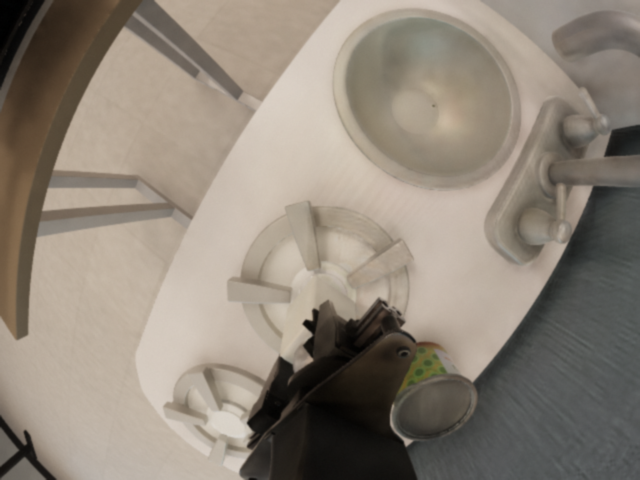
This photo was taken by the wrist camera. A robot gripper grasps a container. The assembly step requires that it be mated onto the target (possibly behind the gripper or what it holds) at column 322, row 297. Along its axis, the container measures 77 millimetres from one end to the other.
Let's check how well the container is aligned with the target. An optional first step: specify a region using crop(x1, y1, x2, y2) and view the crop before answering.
crop(270, 280, 370, 380)
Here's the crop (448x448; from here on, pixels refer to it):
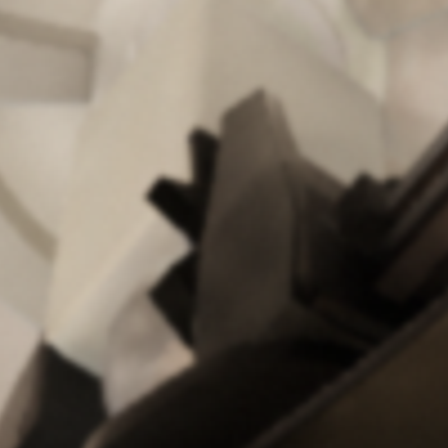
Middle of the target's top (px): (235, 76)
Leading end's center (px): (225, 122)
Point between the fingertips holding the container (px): (211, 273)
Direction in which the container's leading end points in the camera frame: [0.02, -0.21, 0.98]
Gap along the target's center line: 14.8 mm
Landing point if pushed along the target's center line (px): (231, 89)
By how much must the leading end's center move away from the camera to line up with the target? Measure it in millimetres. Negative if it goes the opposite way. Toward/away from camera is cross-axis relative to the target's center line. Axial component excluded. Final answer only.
-2.4
